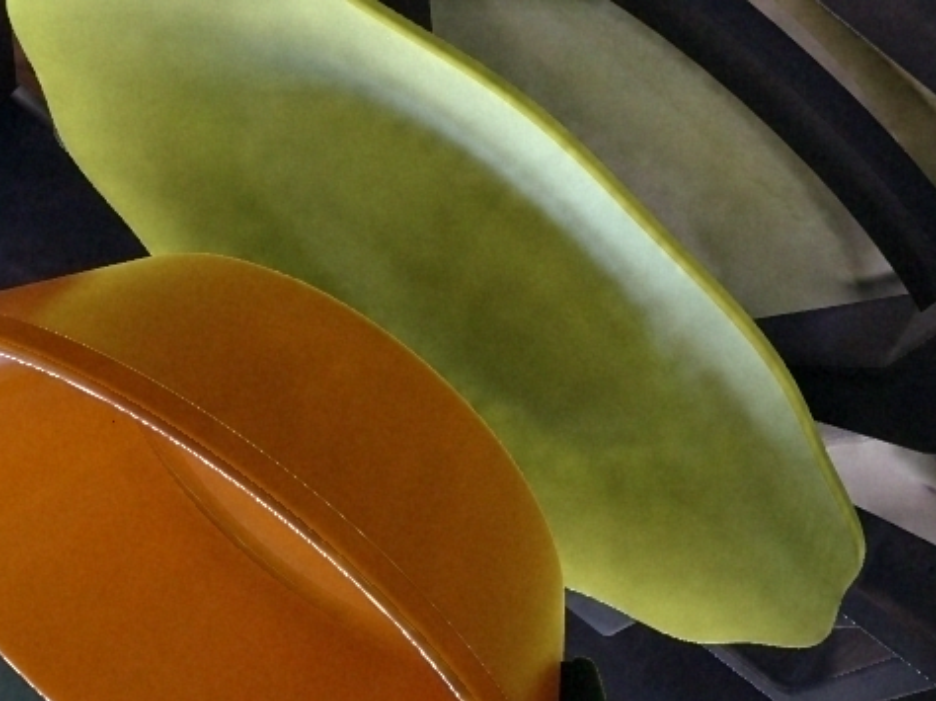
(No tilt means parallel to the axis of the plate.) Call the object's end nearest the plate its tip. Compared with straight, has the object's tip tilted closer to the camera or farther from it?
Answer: Farther from the camera.
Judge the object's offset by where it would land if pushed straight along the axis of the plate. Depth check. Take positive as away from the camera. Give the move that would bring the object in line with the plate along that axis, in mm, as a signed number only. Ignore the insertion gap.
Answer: -2.8
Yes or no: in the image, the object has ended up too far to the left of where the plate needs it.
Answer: No
